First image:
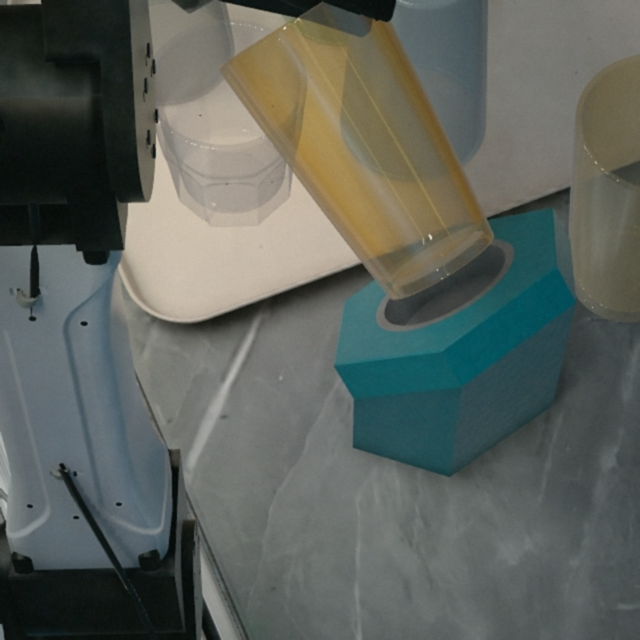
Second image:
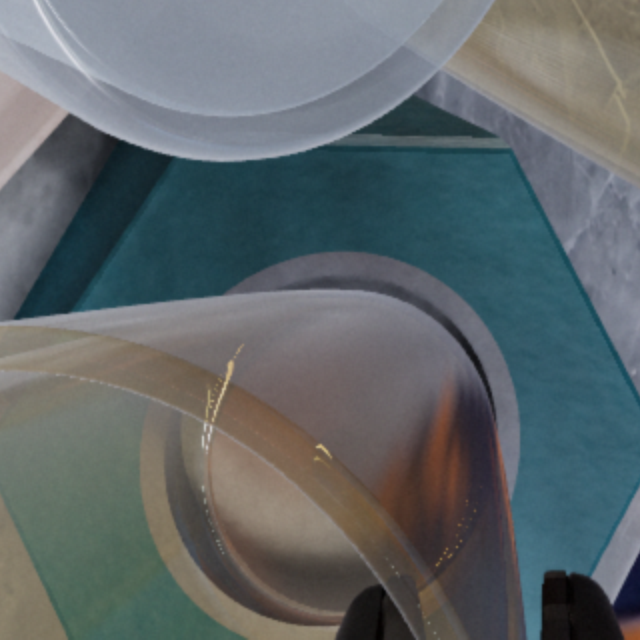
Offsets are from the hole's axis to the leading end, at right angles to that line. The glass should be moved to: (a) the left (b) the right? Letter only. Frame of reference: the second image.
a

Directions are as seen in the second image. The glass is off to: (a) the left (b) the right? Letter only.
b

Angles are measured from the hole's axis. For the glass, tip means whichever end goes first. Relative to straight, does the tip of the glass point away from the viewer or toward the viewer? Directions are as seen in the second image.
away

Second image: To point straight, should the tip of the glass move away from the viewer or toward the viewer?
toward

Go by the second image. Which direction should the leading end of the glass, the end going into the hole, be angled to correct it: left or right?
left

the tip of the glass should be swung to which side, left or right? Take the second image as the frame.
left

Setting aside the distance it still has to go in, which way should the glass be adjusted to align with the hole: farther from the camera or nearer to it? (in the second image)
Farther

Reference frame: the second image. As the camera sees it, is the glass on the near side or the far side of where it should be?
the near side

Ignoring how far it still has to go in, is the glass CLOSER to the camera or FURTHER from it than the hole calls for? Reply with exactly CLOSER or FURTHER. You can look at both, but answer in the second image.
CLOSER
